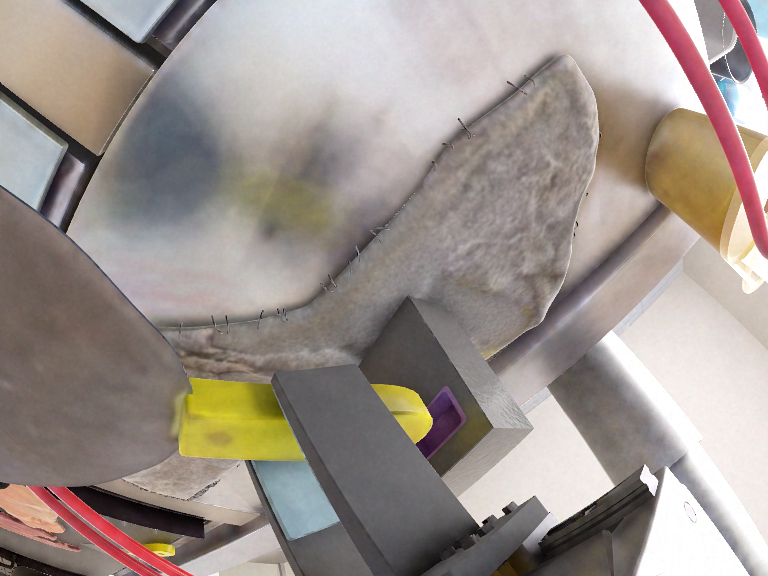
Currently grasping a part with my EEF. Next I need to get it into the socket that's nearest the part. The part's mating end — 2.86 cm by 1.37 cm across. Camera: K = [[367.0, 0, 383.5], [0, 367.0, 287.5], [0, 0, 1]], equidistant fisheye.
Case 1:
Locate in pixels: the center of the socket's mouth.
[431, 428]
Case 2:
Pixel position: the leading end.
[420, 421]
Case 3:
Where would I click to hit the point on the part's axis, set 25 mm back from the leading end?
[371, 424]
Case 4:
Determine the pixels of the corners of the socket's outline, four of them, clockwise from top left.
[444, 389], [463, 420], [419, 465], [405, 434]
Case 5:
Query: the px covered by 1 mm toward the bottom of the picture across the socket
2.1
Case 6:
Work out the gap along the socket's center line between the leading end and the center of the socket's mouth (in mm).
13.1
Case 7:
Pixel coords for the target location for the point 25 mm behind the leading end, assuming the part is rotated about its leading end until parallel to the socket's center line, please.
[371, 417]
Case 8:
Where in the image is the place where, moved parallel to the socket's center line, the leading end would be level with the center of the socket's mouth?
[442, 423]
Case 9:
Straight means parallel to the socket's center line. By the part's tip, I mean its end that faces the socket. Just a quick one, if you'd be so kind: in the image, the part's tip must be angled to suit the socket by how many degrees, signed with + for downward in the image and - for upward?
+6°
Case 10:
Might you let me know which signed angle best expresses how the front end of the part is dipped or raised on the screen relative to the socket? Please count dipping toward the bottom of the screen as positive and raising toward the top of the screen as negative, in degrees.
-6°
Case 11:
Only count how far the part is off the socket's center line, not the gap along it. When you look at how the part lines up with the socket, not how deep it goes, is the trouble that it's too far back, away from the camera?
No
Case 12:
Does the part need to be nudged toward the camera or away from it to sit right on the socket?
Away from it
